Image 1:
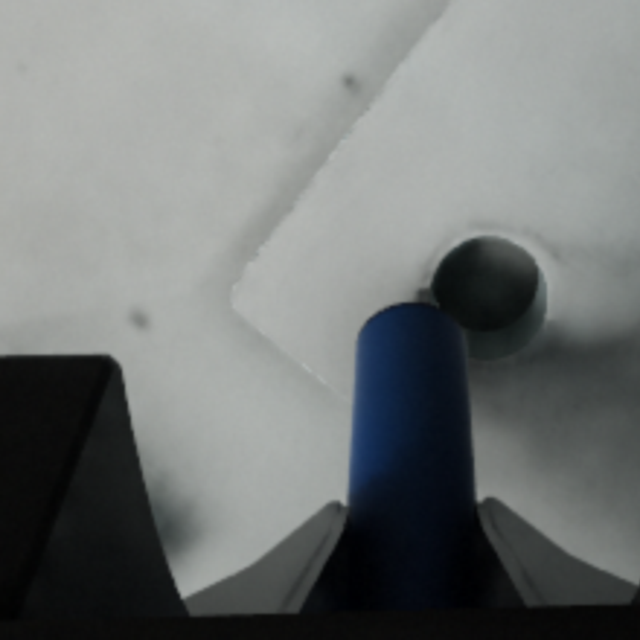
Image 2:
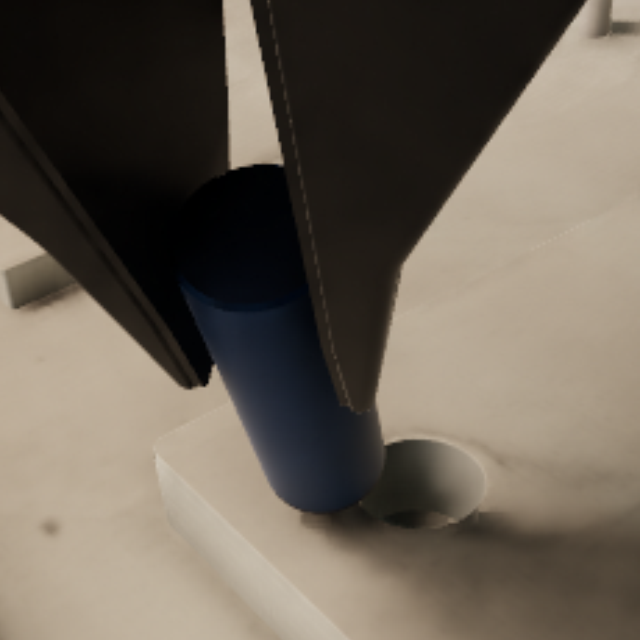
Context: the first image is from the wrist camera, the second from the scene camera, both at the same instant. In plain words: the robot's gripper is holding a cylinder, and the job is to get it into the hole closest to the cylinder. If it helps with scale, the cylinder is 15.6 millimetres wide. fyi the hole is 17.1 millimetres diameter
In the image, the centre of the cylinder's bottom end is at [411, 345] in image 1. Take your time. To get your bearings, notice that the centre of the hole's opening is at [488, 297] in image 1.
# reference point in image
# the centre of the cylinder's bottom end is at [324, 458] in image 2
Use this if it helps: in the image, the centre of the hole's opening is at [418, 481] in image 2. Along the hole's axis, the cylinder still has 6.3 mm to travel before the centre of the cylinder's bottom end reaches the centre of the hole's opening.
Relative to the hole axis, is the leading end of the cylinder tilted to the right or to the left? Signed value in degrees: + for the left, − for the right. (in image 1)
+1

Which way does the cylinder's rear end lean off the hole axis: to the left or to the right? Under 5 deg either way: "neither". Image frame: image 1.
neither

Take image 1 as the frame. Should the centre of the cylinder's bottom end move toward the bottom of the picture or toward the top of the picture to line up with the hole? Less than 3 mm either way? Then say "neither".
Up

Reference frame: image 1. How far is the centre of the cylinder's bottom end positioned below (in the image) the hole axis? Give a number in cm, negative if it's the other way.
+0.5

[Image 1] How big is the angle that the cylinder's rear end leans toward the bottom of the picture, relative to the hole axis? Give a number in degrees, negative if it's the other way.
+25
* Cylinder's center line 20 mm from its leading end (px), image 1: [411, 459]
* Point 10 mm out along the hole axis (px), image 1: [492, 316]
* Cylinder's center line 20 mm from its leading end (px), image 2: [301, 385]
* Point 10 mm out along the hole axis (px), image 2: [419, 423]
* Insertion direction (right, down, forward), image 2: [0.08, 0.74, 0.67]
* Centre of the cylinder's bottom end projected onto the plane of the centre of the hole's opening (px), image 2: [326, 494]
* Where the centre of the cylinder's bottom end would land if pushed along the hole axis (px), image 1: [411, 332]

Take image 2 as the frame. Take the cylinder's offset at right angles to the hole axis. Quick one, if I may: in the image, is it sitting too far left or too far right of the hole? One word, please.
left
